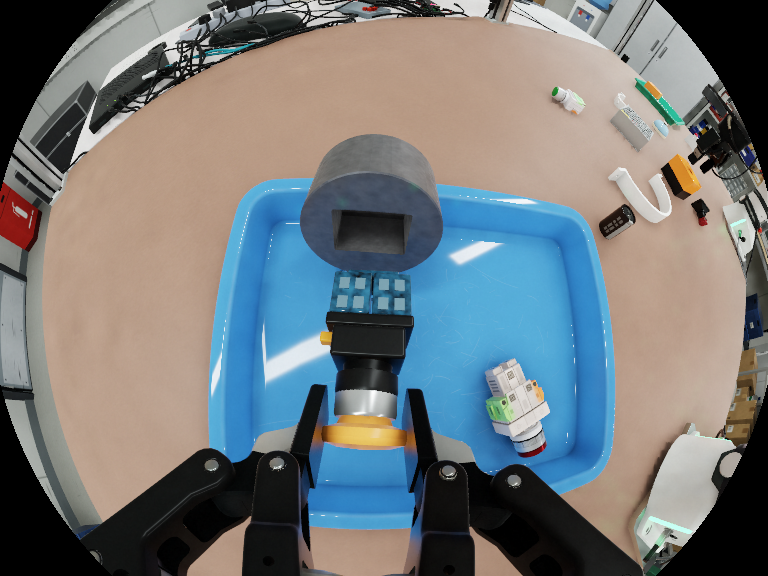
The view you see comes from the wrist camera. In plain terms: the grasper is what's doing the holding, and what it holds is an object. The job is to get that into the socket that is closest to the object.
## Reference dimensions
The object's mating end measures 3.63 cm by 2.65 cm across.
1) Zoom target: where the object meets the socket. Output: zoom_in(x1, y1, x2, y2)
zoom_in(160, 170, 520, 530)
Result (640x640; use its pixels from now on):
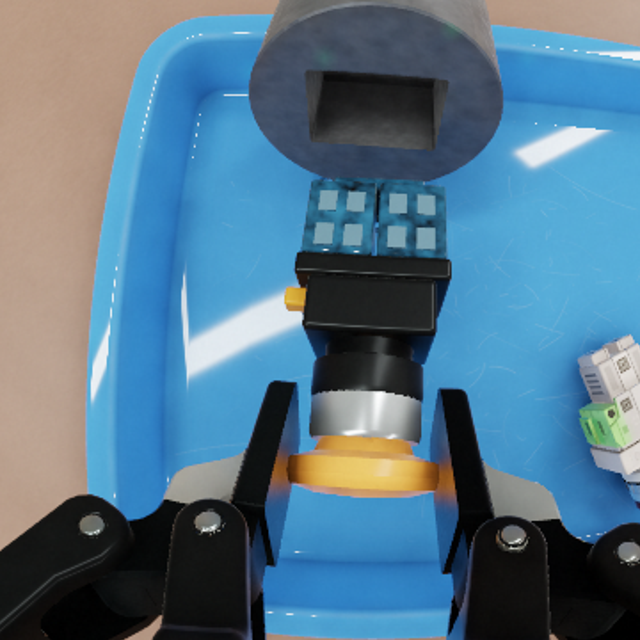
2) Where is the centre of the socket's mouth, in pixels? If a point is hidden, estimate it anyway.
[374, 112]
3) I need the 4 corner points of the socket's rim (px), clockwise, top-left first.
[304, 69], [449, 80], [434, 150], [310, 141]
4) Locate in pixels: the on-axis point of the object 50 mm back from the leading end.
[368, 370]
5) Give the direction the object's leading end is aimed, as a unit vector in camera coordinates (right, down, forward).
[0.03, -0.84, 0.55]
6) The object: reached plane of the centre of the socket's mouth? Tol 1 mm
no
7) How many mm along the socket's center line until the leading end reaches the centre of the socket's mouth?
22.6 mm
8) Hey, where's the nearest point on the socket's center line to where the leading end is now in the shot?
[369, 172]
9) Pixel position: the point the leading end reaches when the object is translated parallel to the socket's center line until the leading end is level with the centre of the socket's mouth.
[383, 135]
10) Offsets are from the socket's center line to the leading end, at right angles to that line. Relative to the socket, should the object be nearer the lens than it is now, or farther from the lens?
Nearer
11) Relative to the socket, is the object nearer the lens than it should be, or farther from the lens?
Farther
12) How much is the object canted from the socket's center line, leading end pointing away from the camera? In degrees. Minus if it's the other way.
-1
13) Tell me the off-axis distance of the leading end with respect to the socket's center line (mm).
10.2 mm
